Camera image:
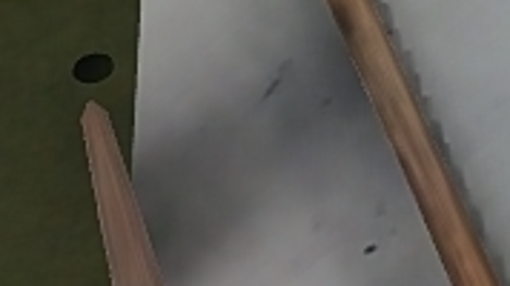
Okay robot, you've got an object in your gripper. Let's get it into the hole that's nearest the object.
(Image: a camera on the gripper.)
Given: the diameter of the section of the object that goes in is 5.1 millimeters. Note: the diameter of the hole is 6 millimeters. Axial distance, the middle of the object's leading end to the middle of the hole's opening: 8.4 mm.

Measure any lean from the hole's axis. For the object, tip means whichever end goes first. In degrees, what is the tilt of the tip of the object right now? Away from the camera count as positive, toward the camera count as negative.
+12.3°
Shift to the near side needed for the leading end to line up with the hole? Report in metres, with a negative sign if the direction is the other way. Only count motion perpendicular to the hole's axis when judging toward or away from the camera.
-0.0018
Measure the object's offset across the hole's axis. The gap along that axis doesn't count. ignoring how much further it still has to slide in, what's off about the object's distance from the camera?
it's too close
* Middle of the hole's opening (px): (93, 68)
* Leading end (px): (91, 104)
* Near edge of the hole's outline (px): (89, 54)
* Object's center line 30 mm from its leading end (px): (126, 241)
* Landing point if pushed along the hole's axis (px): (80, 62)
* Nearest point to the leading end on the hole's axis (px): (104, 110)
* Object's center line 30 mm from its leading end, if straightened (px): (135, 276)
